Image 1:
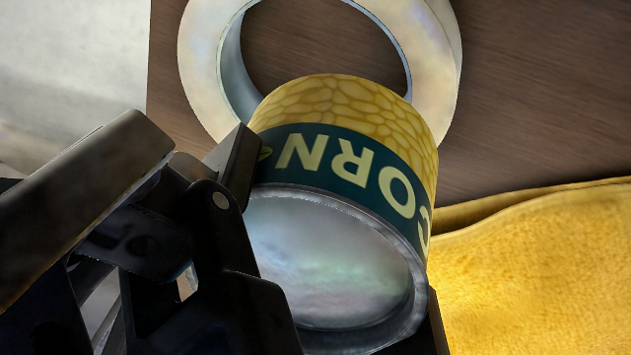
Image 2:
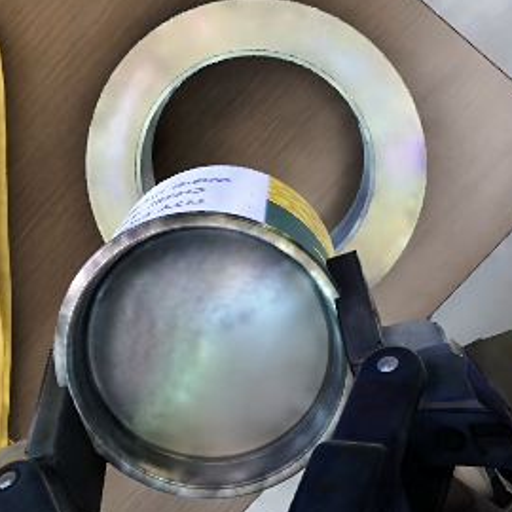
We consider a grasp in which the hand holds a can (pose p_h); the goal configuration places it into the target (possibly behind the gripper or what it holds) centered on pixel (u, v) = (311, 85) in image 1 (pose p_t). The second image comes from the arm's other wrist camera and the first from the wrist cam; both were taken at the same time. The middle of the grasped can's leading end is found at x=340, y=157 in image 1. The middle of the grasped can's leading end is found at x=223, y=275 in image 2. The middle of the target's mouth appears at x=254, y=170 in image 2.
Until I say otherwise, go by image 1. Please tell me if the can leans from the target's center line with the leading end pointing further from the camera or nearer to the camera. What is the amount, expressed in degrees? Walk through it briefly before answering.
Leading end at x=340, y=157
50 mm back along its center line: x=305, y=268
If it were straight, that would be at x=302, y=268
The difference has a component of 0.8 px nearer to the camera
At about 2.44 px/mm, that's 0.8 / 2.44 = 0.3 mm
Its rear end leans asin(0.3 / 50) = 0° that way
=> 0°
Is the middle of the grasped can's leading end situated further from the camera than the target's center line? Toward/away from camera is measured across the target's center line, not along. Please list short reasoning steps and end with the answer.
Leading end at x=340, y=157, target at x=311, y=85
Gap along the axis ≈ 47.3 mm
Pushed straight in, it lands at x=365, y=84
Its miss has a component of 21.1 px nearer to the camera
Scale that way ≈ 2.17 px/mm
Offset = 21.1 / 2.17 = 9.7 mm
=> no
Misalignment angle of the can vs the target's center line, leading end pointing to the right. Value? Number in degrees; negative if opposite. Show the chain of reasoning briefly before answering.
Leading end at x=340, y=157
50 mm back along its center line: x=305, y=268
If it were straight, that would be at x=302, y=268
The difference has a component of 2.8 px to the right
At about 3.71 px/mm, that's 2.8 / 3.71 = 0.8 mm
Its rear end leans asin(0.8 / 50) = 1° that way, so its leading end points to the left
=> -1
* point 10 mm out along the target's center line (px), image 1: x=304, y=98
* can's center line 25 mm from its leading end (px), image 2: x=216, y=308
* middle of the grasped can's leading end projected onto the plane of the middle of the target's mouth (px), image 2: x=233, y=231
